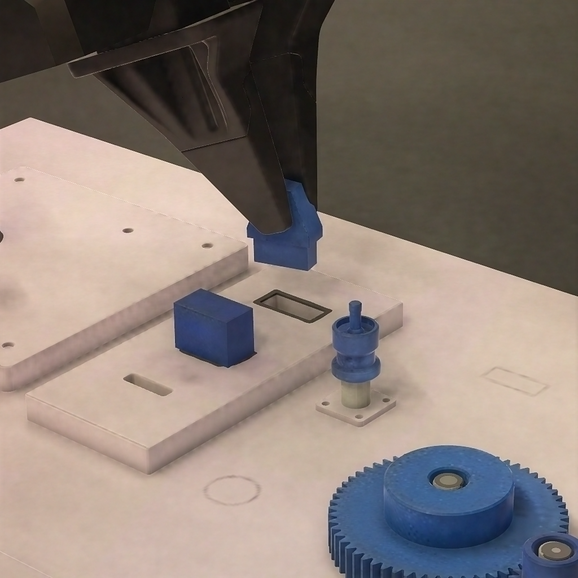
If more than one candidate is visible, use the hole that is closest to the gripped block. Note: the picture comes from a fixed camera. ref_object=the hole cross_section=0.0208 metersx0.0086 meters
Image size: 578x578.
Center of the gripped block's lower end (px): [285, 262]
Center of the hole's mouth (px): [292, 306]
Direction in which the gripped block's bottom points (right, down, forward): [0.02, 0.90, 0.43]
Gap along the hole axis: 14.3 mm
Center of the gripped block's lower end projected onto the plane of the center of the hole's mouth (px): [286, 303]
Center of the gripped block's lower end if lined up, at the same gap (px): [292, 265]
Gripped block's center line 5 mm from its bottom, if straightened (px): [285, 247]
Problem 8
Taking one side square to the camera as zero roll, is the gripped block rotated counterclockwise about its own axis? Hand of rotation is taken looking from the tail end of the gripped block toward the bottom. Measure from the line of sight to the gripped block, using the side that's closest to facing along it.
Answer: No
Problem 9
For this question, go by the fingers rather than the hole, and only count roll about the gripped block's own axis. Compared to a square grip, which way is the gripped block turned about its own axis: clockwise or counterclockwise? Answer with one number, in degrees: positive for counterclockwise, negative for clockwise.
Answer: 11
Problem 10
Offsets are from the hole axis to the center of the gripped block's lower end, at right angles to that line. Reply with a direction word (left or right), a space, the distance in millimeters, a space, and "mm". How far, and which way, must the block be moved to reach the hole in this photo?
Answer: right 2.1 mm
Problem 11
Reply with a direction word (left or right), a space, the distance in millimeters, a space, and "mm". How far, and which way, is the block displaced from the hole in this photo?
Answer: left 2.1 mm
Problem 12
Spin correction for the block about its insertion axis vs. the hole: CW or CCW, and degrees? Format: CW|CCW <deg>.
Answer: CW 15
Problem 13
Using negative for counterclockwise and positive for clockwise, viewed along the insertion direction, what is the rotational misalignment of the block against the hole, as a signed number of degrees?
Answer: -15°
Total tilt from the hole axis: 1°
